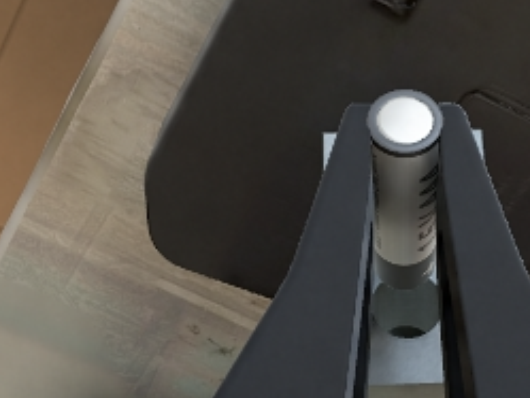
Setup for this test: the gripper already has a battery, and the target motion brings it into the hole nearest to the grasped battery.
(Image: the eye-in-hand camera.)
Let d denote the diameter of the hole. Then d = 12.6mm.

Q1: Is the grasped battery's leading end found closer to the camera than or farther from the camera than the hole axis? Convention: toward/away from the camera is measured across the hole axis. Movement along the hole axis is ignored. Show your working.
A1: Leading end at (404, 266), hole at (407, 304)
Gap along the axis ≈ 10.0 mm
Pushed straight in, it lands at (403, 290)
Its miss has a component of 13.2 px farther from the camera
Scale that way ≈ 5.29 px/mm
Offset = 13.2 / 5.29 = 2.5 mm
Final answer: Farther
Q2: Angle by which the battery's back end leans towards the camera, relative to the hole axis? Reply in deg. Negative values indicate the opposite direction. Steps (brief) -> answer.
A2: If it were straight, the battery would be seen about 25° from end-on
It's seen about 26° from end-on
Its back end leans 26 - 25 = 1° farther from the camera, so its leading end points closer to the camera
Final answer: -1
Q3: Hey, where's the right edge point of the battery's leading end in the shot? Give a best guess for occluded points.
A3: (434, 267)
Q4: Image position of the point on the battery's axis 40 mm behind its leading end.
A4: (404, 136)
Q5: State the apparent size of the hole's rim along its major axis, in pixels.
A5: 72 px
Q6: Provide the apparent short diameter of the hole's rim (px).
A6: 67 px
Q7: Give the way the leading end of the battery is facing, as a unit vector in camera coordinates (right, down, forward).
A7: [-0.01, 0.54, 0.84]
